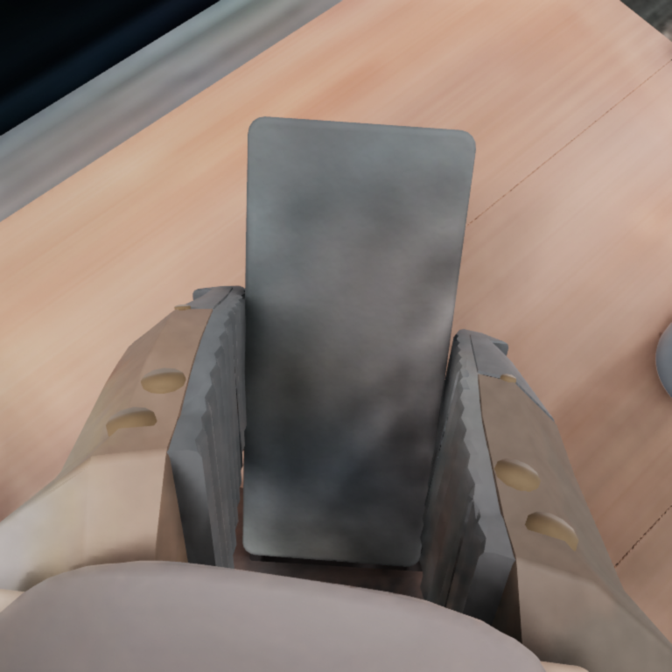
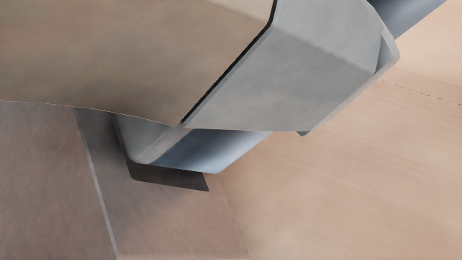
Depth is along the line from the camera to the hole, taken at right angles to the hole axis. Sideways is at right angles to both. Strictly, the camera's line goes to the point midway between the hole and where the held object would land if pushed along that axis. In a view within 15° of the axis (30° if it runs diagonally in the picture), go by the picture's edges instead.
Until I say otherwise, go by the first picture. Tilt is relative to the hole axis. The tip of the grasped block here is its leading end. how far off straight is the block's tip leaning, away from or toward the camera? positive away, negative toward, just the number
+5°
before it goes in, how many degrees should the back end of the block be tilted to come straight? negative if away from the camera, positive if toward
-5°
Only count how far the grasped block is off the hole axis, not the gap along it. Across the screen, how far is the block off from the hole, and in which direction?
2.3 mm to the left
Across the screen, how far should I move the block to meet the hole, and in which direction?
2.3 mm to the right
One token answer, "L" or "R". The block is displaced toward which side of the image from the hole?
L
